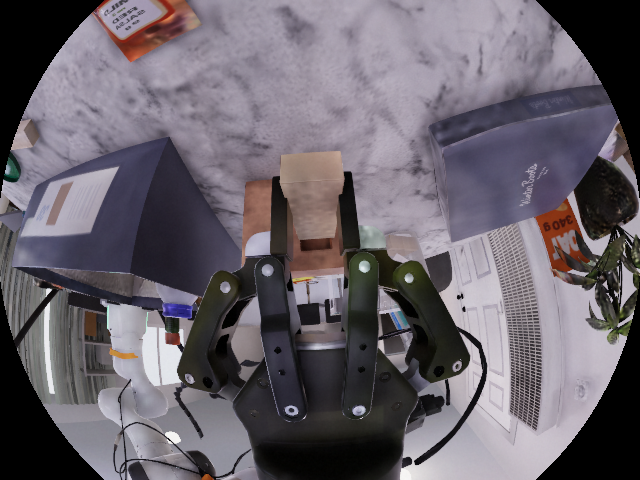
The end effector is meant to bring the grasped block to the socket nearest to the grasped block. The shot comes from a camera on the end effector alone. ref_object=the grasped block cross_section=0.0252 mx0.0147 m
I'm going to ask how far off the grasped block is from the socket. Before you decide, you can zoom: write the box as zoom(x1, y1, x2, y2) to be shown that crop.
zoom(220, 100, 410, 290)
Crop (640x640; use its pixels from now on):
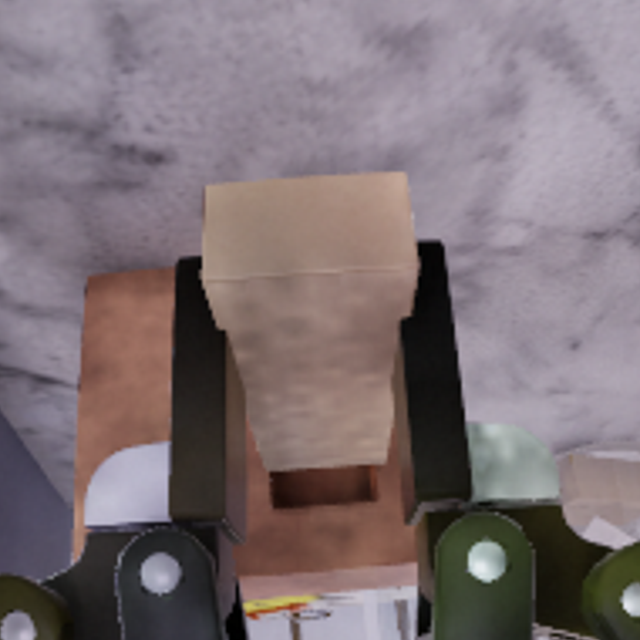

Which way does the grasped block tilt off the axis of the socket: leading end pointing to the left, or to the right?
right

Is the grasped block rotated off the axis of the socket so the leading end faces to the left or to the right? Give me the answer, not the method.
right

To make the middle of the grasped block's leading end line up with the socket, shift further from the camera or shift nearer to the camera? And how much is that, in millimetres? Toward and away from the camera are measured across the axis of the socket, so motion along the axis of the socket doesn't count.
7.5 mm further

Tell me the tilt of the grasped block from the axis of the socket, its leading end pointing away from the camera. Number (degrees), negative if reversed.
5

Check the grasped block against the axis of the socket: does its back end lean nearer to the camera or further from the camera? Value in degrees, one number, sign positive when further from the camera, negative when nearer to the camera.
-5

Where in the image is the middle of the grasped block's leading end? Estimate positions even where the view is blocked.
(323,434)

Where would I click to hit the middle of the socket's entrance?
(322,473)

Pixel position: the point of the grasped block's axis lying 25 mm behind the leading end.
(320,387)

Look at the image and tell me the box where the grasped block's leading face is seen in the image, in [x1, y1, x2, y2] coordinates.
[263, 398, 386, 472]

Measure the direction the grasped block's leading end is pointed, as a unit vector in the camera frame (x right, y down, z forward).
[0.01, 0.29, 0.96]

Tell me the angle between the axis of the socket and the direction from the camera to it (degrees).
21

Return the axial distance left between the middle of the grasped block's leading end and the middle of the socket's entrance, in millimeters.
41.7

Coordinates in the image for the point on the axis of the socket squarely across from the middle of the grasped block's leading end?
(329,403)

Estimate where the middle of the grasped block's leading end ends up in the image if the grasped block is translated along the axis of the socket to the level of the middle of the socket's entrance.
(318,500)
